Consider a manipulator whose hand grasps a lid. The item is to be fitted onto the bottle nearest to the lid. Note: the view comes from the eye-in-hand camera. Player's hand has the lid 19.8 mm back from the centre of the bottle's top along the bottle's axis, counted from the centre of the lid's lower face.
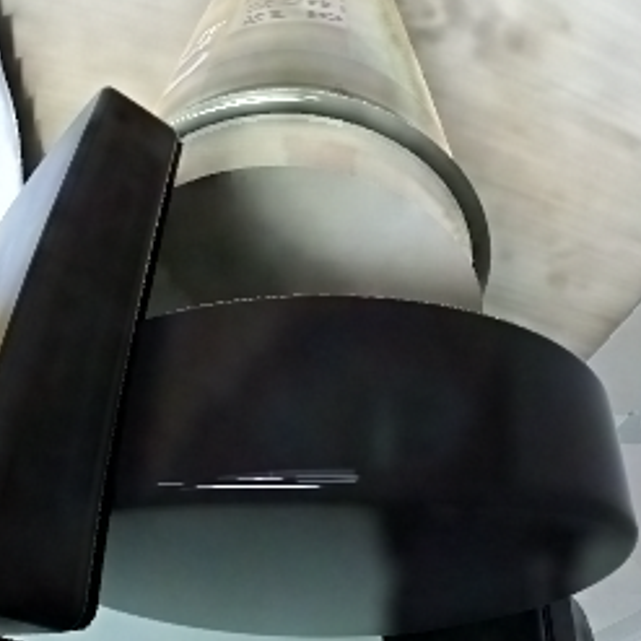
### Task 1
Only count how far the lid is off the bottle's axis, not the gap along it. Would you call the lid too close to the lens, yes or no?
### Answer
Yes
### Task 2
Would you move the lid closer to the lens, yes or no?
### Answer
No
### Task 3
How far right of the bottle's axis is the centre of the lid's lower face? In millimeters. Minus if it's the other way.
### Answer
4
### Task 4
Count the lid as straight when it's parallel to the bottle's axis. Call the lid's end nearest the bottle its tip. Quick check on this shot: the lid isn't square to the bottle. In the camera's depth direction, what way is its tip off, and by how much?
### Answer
Toward the camera, 8.2°
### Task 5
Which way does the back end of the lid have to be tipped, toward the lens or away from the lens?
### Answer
Toward the lens
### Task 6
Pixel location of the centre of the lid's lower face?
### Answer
[322, 472]
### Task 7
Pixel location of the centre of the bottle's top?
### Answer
[284, 337]
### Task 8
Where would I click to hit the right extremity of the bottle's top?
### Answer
[480, 341]
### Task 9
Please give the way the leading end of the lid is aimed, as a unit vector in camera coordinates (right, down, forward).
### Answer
[0.01, -0.76, 0.65]
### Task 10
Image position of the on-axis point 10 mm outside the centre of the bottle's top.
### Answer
[280, 409]
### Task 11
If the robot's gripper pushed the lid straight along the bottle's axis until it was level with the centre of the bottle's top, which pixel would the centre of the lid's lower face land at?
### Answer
[321, 313]
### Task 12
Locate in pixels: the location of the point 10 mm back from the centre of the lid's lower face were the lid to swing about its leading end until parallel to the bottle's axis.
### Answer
[321, 577]
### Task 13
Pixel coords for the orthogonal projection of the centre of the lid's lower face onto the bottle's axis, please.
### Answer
[276, 493]
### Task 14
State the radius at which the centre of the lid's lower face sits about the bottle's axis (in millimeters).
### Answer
6
